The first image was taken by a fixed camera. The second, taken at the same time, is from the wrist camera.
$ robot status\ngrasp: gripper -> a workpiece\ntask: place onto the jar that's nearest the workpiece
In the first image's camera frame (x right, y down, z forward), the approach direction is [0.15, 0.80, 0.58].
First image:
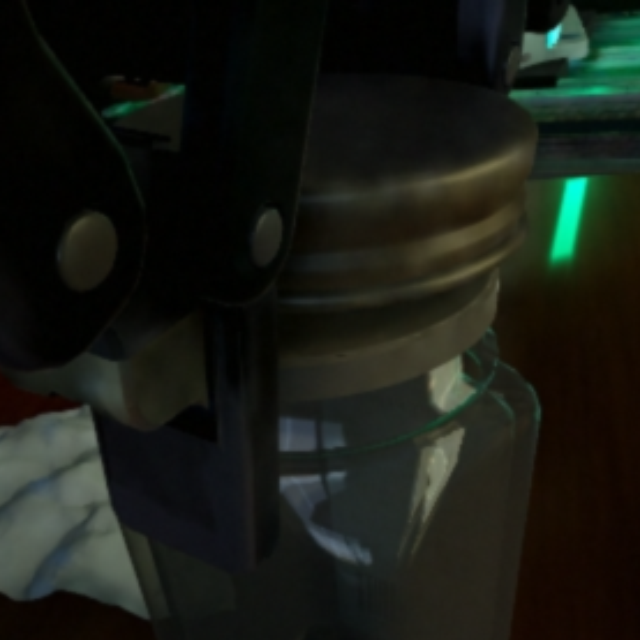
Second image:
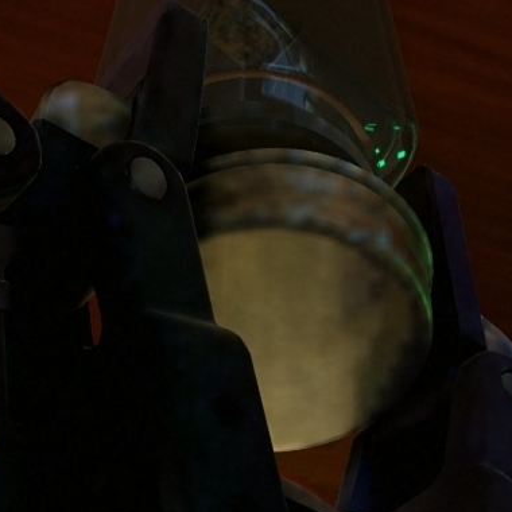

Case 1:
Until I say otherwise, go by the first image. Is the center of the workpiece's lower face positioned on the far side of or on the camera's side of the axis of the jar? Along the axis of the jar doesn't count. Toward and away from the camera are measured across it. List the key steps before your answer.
The first image: leading end at (312, 223), jar at (307, 276)
The second image: leading end at (270, 282), jar at (242, 251)
Let g be the gap along the axis, d the offset away from the first image's camera, and s the offset to the right in the first image
s ≈ 1.2 mm
In the first image it looks 6.1 mm out along the axis: 0.91 g + 0.41 d = 6.1
In the second image it looks 3.6 mm across the axis (right is positive): 0.99 d - 0.13 s = 3.6
Solving: g = 5.0 mm, d = 3.8 mm
So: Far side

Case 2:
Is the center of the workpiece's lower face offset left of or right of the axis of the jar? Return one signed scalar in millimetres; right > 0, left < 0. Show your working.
Leading end at (312, 223), jar at (307, 276)
Gap along the axis ≈ 4.9 mm
Pushed straight on, it lands at (316, 262)
Its miss has a component of 10.2 px right
Scale that way ≈ 8.35 px/mm
Offset = 10.2 / 8.35 = 1.2 mm
So: 1.2

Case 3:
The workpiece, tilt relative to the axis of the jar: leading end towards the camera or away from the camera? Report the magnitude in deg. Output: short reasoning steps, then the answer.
Leading end at (312, 223)
10 mm back along its center line: (312, 136)
If it were straight, that would be at (304, 136)
The difference has a component of 0.9 px towards the camera
At about 2.44 px/mm, that's 0.9 / 2.44 = 0.4 mm
Its back end leans asin(0.4 / 10) = 2° that way, so its leading end points away from the camera
So: Away, 2°
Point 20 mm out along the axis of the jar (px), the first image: (288, 97)
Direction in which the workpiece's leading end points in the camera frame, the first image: [0.06, 0.78, 0.62]
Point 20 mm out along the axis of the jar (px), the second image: (247, 352)
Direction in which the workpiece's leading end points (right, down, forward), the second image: [0.02, -0.63, 0.78]
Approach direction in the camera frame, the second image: [-0.03, -0.56, 0.83]
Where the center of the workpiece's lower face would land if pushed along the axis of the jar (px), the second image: (268, 259)
